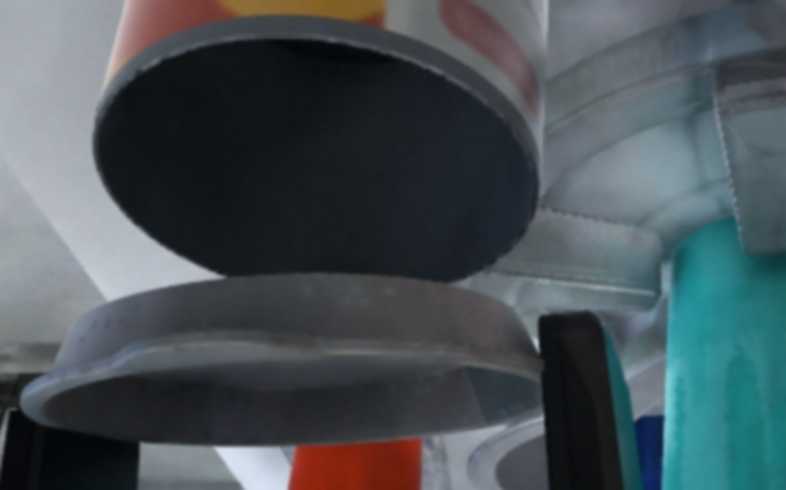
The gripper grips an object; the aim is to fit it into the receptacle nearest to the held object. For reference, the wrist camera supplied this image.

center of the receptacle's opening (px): (313, 192)
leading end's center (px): (296, 339)
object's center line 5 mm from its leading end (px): (297, 378)
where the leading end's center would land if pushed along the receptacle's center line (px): (319, 181)
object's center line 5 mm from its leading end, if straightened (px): (291, 375)
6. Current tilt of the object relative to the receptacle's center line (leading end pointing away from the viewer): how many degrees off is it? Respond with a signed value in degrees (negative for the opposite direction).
-12
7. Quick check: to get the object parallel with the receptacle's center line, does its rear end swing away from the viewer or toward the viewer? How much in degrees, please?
toward, 12°
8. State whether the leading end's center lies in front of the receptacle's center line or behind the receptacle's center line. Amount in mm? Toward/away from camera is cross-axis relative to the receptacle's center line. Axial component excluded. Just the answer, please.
in front, 2.9 mm
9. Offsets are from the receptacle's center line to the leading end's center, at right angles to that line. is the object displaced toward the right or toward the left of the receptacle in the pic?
toward the right
